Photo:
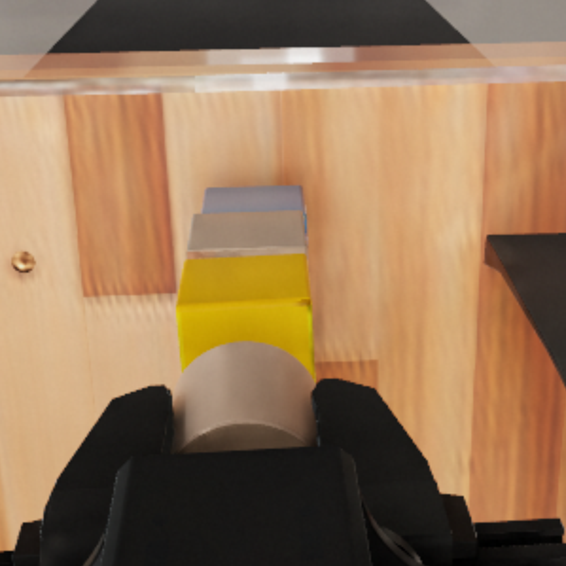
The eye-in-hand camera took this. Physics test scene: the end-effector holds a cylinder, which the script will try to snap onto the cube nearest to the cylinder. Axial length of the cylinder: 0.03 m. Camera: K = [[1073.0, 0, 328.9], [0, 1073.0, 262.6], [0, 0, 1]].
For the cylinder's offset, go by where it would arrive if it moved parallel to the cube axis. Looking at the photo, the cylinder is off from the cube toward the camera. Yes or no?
Yes
